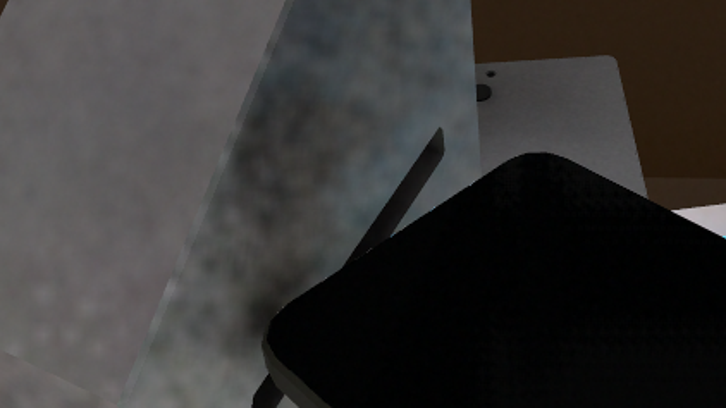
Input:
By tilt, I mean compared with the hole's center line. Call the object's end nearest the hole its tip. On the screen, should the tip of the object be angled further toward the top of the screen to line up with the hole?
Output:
No
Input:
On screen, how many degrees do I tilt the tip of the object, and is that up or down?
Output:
13.1°, down
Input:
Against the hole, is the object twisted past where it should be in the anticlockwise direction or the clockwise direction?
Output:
clockwise
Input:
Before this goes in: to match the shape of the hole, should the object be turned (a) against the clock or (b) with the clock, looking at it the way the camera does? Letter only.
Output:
a
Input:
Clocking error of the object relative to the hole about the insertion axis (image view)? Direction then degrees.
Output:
CW 7.9 deg
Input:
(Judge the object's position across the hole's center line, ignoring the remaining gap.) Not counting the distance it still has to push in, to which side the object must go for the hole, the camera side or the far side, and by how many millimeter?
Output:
To the far side, 8.0 mm.
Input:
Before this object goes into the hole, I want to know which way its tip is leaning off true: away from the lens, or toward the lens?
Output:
Away from the lens
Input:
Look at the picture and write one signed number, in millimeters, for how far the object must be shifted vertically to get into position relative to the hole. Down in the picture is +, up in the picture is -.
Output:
+6.8 mm
